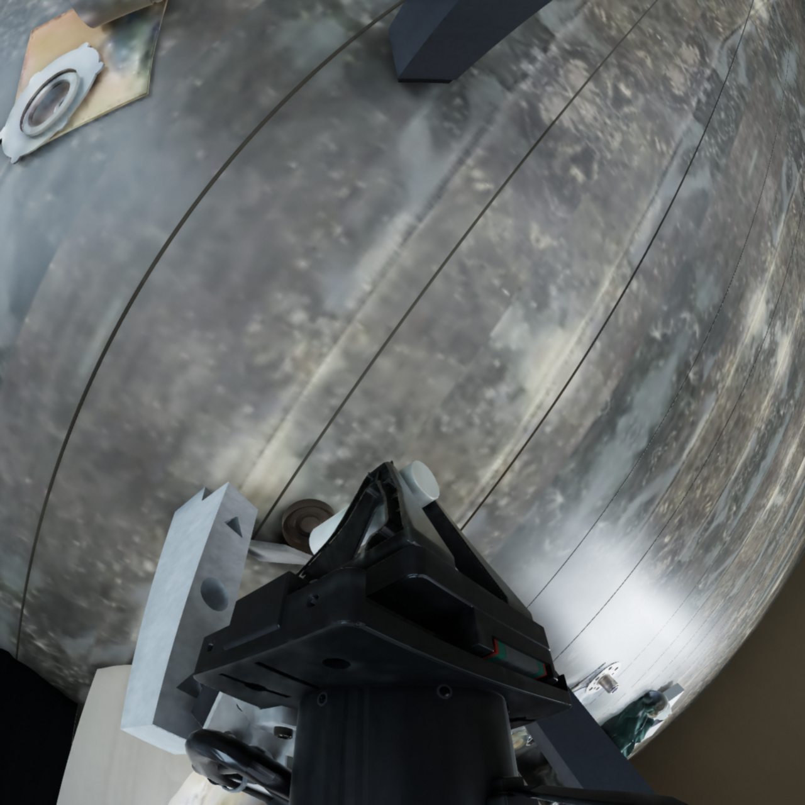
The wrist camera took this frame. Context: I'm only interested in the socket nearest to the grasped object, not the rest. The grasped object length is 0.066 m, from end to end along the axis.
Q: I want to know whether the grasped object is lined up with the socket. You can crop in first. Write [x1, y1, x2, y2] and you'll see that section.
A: [140, 410, 480, 750]
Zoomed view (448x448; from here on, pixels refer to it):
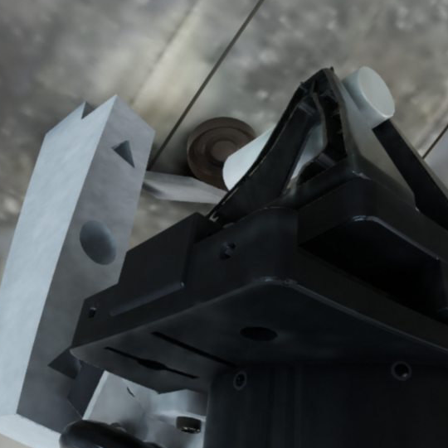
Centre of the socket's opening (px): [98, 242]
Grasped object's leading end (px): [241, 177]
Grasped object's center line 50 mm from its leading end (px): [341, 117]
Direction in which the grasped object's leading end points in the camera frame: [-0.75, 0.57, 0.33]
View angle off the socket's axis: 46°
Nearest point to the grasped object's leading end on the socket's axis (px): [231, 168]
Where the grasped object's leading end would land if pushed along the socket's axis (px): [108, 249]
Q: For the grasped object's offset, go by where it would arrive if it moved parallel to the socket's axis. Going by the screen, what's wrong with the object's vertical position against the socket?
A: It's low
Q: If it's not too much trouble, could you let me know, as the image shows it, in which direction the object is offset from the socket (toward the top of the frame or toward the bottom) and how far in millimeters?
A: Toward the bottom of the frame, 5.0 mm
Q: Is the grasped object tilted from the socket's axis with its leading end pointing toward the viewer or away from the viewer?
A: Away
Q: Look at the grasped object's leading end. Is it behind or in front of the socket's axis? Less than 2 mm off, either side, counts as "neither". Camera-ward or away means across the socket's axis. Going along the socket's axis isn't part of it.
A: Behind
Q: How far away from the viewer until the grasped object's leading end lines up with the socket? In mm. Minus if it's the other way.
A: -3.3
